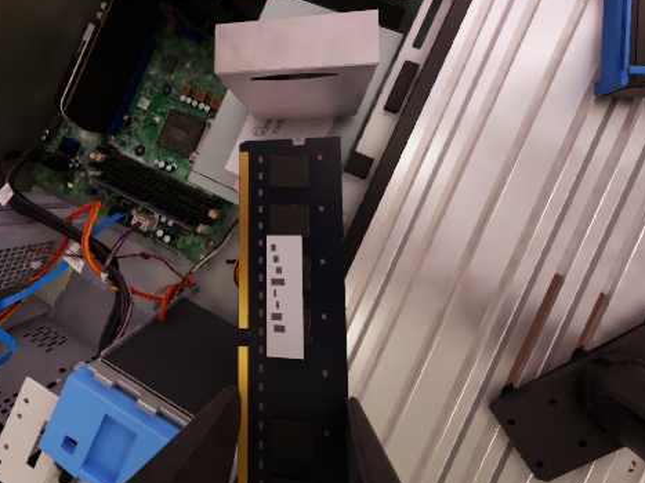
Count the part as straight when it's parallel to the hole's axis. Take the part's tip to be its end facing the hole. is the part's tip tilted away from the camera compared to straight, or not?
yes
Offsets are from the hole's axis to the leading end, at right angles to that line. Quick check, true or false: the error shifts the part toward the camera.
True
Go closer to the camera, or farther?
Farther.
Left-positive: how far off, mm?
1 mm
